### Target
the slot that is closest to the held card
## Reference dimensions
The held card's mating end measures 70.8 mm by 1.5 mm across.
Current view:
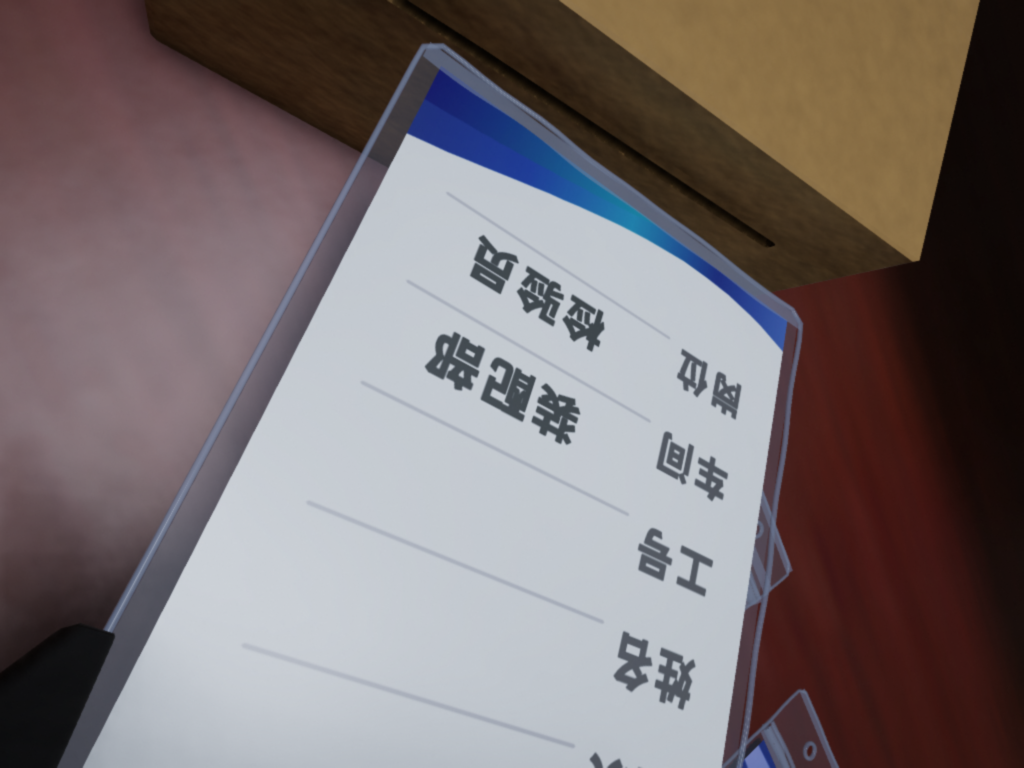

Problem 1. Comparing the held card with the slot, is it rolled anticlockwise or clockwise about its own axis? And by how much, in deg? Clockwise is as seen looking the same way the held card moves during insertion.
1 degree clockwise

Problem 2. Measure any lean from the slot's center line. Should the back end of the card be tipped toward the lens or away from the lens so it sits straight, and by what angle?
Away from the lens, 13°

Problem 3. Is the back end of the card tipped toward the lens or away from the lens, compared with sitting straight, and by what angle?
Toward the lens, 13°

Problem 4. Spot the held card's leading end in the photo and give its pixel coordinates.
(641, 194)

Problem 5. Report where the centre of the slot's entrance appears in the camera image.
(600, 133)

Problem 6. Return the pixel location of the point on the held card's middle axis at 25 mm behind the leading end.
(599, 342)

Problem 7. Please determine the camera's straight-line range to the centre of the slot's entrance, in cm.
10.0 cm

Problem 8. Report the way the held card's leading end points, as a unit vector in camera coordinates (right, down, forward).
[0.29, -0.87, 0.40]

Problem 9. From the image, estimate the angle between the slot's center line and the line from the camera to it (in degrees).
56

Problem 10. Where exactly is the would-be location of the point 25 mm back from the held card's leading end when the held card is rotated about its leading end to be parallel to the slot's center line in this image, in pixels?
(588, 355)

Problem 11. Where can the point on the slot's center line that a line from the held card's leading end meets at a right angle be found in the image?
(584, 177)

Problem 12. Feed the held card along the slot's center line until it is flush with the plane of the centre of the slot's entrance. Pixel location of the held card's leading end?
(656, 149)

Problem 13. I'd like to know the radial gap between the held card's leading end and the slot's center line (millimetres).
8.5
